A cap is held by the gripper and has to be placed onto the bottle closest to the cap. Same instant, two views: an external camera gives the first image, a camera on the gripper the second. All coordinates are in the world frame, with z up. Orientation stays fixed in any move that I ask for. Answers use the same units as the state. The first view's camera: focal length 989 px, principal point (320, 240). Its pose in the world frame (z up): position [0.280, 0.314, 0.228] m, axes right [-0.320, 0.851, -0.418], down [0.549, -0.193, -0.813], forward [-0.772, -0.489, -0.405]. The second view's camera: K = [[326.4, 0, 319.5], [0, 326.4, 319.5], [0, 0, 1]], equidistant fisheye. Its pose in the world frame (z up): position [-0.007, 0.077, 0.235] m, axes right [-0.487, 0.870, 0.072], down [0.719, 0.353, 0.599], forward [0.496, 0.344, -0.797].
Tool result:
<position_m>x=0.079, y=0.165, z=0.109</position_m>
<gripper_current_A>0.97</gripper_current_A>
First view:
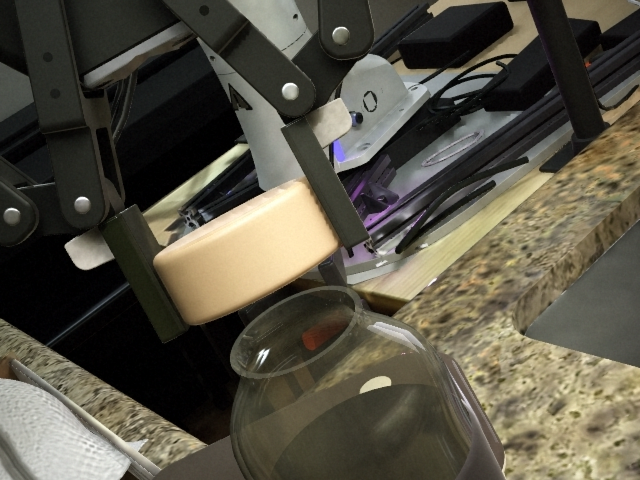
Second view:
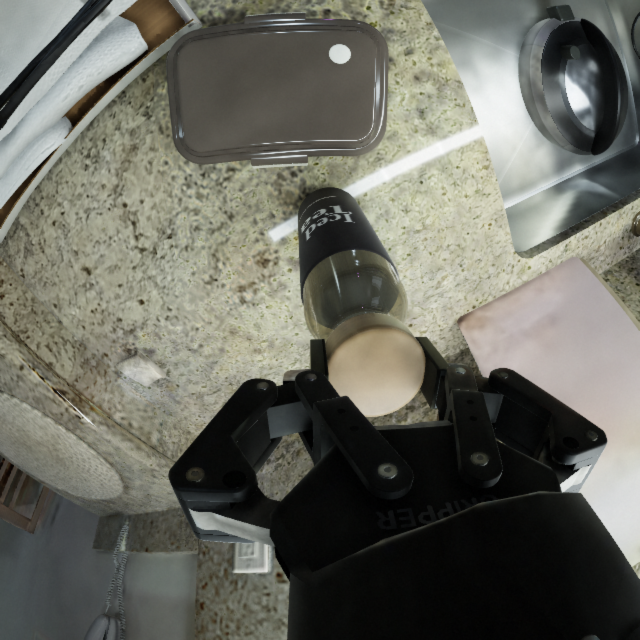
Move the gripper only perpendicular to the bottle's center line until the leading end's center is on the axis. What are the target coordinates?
x=0.081, y=0.167, z=0.109

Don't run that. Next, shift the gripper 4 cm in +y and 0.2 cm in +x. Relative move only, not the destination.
x=0.002, y=0.040, z=0.000
